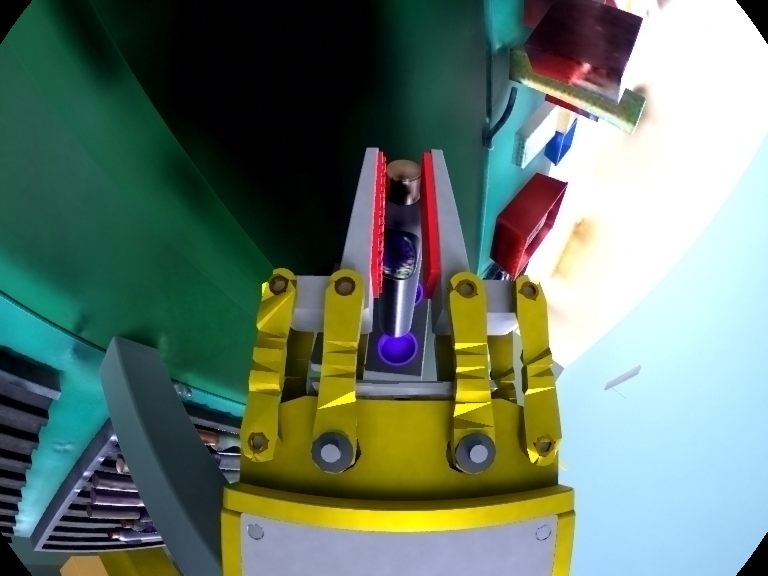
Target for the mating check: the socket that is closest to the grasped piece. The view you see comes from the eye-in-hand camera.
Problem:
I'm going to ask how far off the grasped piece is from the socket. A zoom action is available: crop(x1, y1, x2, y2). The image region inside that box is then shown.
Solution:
crop(310, 220, 480, 390)
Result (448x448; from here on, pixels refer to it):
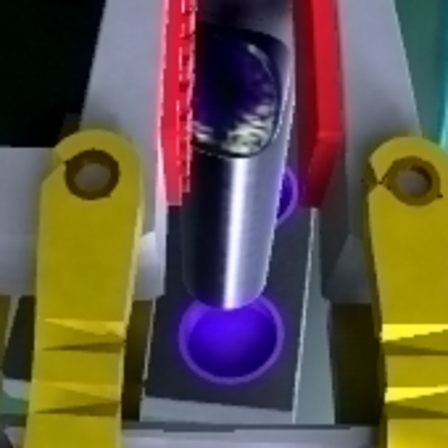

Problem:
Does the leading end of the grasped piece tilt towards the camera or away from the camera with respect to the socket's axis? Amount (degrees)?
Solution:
away, 1.8 deg

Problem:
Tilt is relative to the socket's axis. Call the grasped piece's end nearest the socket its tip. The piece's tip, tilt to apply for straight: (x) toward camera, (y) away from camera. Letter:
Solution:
x

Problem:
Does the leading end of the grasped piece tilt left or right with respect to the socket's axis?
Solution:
left

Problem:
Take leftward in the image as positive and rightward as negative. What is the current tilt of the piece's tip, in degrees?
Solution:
5.9°

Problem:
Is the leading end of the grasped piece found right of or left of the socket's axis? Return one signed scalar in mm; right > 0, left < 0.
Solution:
1

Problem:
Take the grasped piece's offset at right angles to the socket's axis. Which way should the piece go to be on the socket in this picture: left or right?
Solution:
left

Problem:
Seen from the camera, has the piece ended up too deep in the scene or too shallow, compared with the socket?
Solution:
Too deep

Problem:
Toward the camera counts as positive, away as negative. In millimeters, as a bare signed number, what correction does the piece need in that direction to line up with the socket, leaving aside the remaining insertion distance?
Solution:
7
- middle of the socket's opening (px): [230, 334]
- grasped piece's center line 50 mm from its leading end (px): [229, 187]
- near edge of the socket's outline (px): [238, 377]
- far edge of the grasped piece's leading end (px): [217, 237]
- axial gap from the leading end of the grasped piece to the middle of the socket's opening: 32 mm
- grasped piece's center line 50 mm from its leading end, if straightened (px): [209, 185]
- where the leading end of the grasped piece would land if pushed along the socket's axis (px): [231, 315]
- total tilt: 6.2 deg
